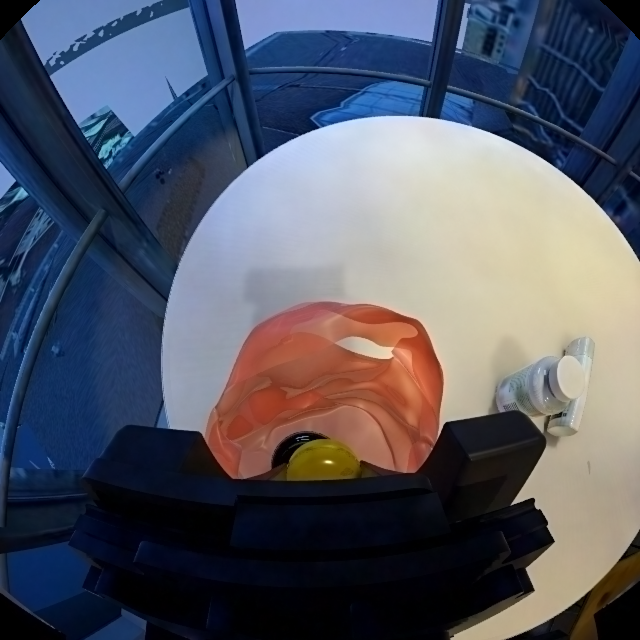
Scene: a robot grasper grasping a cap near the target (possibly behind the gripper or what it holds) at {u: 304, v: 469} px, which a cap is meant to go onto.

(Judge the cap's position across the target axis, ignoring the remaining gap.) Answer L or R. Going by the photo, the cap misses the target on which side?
R
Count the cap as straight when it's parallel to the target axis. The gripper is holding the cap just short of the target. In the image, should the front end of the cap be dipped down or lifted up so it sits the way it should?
down
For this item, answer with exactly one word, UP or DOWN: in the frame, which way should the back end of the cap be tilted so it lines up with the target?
UP
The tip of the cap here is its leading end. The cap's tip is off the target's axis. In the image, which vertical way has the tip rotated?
Up
